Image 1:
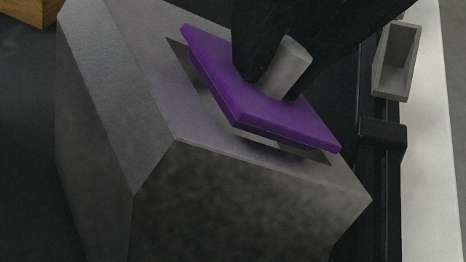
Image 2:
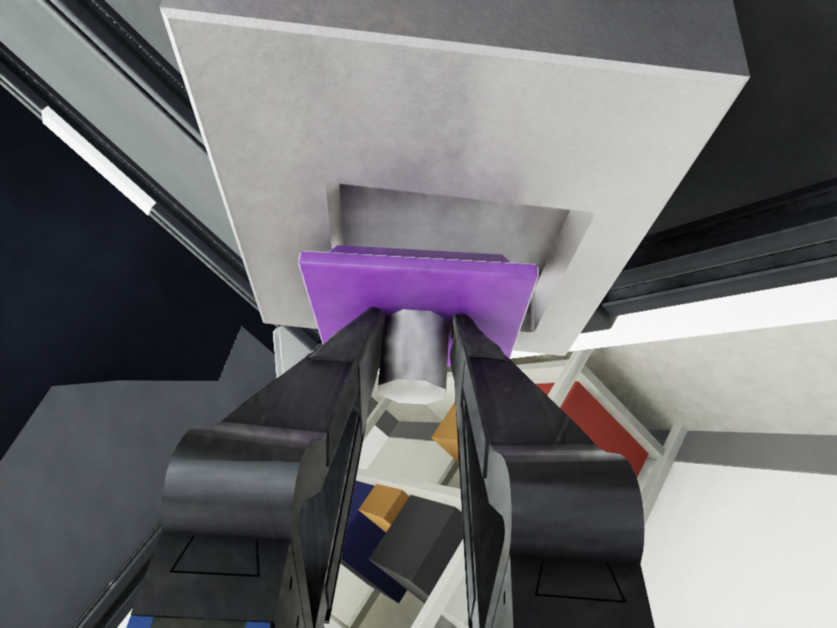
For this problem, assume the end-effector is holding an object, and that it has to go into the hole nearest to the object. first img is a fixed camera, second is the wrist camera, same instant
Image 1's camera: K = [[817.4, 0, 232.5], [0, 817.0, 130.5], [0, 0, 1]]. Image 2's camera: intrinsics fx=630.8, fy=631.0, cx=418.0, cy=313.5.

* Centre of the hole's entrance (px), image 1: x=248, y=101
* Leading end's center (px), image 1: x=247, y=105
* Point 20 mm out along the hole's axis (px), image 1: x=279, y=59
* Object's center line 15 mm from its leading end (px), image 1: x=272, y=74
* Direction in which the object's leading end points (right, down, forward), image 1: [-0.58, 0.73, 0.36]
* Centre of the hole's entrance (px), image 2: x=446, y=269
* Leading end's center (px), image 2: x=419, y=290
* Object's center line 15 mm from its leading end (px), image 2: x=415, y=343
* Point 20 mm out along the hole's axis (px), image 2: x=440, y=341
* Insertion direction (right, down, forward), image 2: [0.09, -0.88, 0.47]
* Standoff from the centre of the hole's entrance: 2 mm
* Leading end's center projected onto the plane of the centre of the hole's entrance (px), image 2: x=419, y=283
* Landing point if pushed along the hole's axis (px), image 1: x=244, y=109
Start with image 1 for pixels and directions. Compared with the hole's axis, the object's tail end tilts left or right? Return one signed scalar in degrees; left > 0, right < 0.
-2
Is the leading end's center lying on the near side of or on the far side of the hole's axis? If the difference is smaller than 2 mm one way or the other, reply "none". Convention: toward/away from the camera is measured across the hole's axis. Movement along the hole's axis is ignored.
Near side
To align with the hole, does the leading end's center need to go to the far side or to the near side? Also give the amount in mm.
Far side, 10 mm
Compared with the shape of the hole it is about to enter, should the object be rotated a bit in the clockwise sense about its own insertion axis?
Yes
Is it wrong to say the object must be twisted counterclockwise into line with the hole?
Yes
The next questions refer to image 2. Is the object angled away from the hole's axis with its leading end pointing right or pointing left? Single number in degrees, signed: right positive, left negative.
-2
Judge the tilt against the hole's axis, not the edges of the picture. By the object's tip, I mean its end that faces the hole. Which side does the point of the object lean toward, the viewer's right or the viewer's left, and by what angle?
The viewer's left, 2°
